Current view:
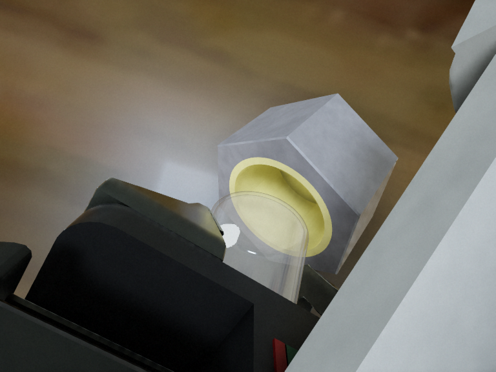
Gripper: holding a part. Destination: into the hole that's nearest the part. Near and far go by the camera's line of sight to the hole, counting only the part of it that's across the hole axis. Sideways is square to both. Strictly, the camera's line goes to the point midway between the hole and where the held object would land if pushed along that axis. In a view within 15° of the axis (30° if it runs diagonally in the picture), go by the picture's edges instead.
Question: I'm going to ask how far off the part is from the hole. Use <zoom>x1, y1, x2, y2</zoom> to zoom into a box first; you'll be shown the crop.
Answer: <zoom>180, 110, 370, 300</zoom>
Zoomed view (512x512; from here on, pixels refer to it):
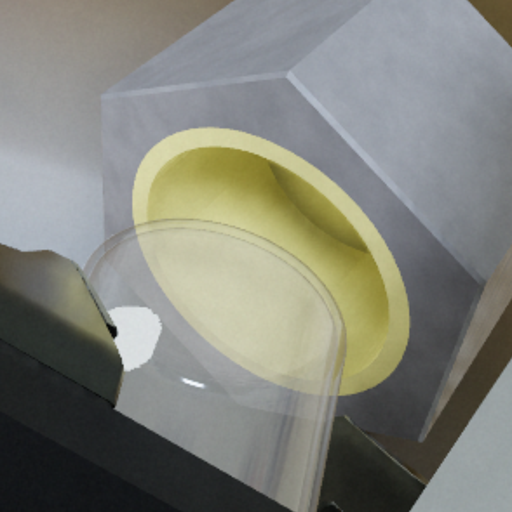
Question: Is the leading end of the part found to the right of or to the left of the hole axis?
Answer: left
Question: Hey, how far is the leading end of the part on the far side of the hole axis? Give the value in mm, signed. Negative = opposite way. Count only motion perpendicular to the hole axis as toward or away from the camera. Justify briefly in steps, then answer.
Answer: Leading end at (215, 303), hole at (258, 269)
Gap along the axis ≈ 7.5 mm
Pushed straight in, it lands at (242, 274)
Its miss has a component of 14.8 px further from the camera
Scale that way ≈ 3.9 px/mm
Offset = 14.8 / 3.9 = 3.8 mm
=> 3.8
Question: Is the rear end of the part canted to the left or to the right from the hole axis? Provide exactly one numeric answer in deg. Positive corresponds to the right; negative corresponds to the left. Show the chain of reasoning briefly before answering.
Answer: Leading end at (215, 303)
20 mm back along its center line: (179, 412)
If it were straight, that would be at (133, 388)
The difference has a component of 49.1 px to the right
At about 7.28 px/mm, that's 49.1 / 7.28 = 6.7 mm
Its rear end leans asin(6.7 / 20) = 20° that way, so its leading end points to the left
=> 20
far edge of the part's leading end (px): (167, 359)
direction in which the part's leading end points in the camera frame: [0.27, -0.68, 0.68]
